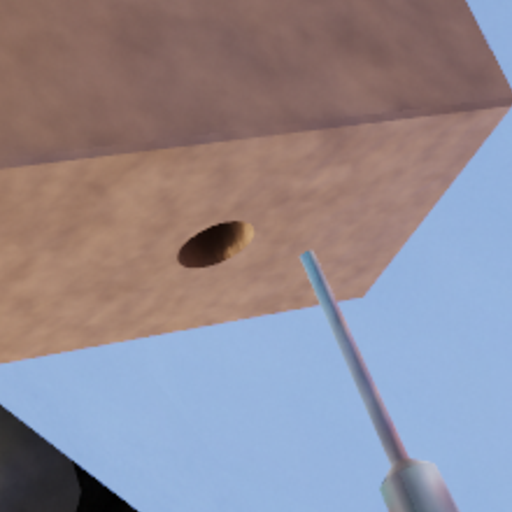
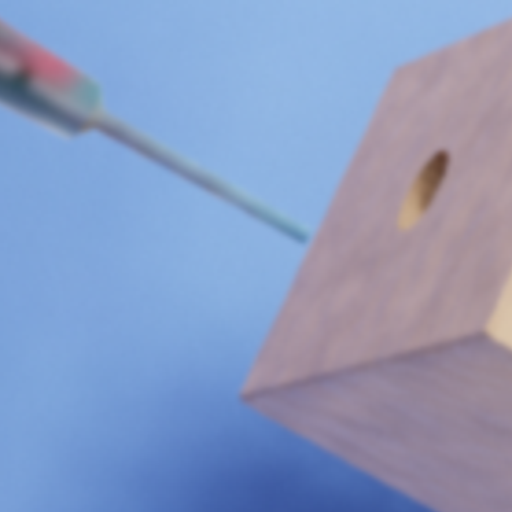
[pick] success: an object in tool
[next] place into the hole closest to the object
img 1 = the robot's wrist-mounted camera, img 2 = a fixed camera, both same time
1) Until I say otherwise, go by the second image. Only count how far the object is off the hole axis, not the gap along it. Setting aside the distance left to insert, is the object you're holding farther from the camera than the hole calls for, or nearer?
Farther
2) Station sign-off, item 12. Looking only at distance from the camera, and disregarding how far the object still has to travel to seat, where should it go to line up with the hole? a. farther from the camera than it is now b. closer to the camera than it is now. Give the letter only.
b
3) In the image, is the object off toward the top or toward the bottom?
Bottom
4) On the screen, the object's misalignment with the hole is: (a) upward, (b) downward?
(b) downward
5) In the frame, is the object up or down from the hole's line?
It's down from the line in the frame.
